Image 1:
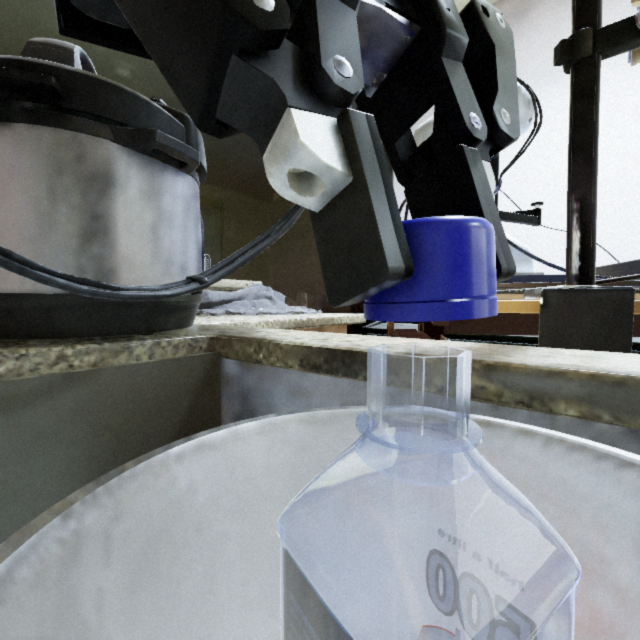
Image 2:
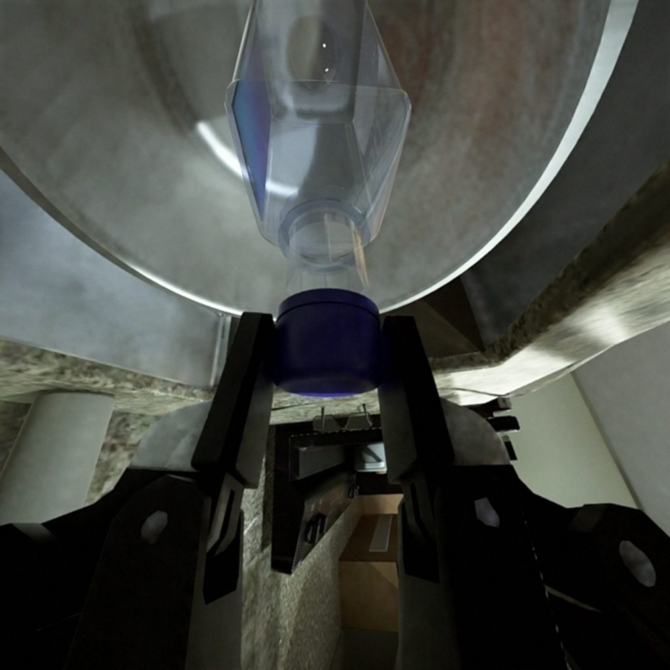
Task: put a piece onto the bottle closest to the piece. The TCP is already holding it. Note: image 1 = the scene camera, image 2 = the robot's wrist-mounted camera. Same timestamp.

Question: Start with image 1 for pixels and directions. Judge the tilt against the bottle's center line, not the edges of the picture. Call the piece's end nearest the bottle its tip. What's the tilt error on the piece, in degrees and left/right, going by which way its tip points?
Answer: 3° right
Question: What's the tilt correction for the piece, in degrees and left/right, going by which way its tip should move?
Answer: 3° left
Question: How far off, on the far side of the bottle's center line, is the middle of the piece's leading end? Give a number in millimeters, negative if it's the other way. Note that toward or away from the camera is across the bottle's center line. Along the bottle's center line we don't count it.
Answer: -2
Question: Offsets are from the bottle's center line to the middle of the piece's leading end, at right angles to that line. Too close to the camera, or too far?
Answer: Too close.
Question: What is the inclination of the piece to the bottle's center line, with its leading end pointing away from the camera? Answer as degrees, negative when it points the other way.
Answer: 2
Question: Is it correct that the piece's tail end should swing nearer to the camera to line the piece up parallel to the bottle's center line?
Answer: no
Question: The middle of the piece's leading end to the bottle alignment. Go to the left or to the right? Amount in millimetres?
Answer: left, 2 mm
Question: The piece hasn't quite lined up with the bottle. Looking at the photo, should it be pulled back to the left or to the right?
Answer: It should be pulled back to the left.
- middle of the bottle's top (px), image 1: (418, 349)
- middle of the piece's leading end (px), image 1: (426, 315)
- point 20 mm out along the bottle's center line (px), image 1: (419, 272)
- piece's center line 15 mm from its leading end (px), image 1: (425, 255)
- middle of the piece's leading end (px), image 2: (328, 318)
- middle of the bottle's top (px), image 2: (328, 289)
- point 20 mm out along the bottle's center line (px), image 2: (332, 347)
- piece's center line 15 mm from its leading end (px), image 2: (328, 364)
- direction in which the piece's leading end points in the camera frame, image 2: [-0.01, -0.90, 0.43]
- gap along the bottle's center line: 9 mm
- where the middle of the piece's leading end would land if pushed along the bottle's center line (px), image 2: (326, 294)
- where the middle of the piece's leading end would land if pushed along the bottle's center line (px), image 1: (426, 350)
